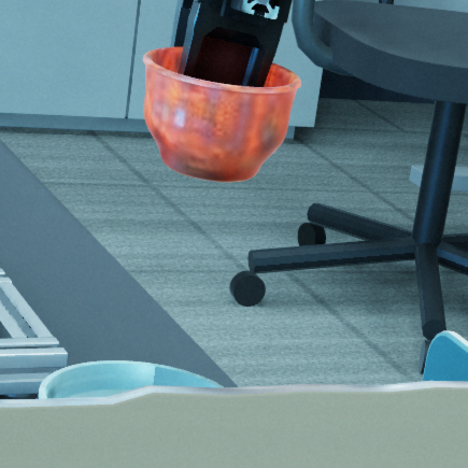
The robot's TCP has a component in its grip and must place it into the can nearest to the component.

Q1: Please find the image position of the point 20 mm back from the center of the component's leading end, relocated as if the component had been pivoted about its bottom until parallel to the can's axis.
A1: (217, 105)
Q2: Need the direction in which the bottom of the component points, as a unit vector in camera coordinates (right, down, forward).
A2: [-0.18, 0.91, 0.38]
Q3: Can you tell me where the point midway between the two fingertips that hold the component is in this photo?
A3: (204, 125)
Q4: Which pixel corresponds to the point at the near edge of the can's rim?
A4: (136, 436)
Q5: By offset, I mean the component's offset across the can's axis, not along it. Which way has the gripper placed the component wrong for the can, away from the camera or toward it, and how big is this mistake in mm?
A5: Away from the camera, 6 mm.
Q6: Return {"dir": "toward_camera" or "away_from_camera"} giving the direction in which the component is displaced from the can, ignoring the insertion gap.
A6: {"dir": "away_from_camera"}
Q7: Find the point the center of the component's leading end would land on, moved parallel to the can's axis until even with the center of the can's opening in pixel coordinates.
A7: (179, 396)
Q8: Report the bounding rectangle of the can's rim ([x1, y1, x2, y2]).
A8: [46, 362, 236, 437]
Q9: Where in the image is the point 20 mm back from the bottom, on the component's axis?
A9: (217, 106)
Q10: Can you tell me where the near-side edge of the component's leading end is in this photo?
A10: (207, 183)
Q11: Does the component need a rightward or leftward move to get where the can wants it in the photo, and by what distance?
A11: Leftward, 12 mm
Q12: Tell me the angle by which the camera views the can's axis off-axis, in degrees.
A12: 67.4
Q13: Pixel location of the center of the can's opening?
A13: (142, 398)
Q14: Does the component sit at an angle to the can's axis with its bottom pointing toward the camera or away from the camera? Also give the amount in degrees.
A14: 0.3° away
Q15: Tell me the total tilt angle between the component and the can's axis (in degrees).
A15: 0.6
